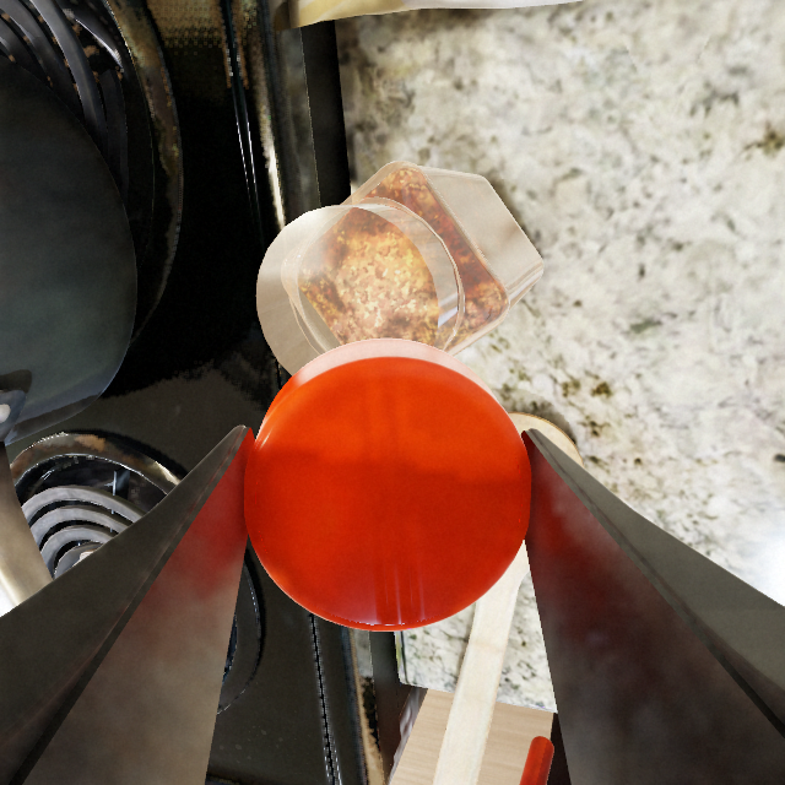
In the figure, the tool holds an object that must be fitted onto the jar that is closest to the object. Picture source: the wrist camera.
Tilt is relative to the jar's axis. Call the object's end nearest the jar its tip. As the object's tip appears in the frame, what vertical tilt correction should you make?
Tip tilted up
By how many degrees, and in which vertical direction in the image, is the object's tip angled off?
5° down
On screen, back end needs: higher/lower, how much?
Lower, 5°
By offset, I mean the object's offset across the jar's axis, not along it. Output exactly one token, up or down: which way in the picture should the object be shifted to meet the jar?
up
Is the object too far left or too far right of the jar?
right
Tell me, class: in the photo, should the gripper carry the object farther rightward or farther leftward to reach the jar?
It should carry it farther leftward.
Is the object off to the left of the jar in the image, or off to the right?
It's off to the right.
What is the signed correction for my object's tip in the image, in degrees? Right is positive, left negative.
23°
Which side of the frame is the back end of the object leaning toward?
Right
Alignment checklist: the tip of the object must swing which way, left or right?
right
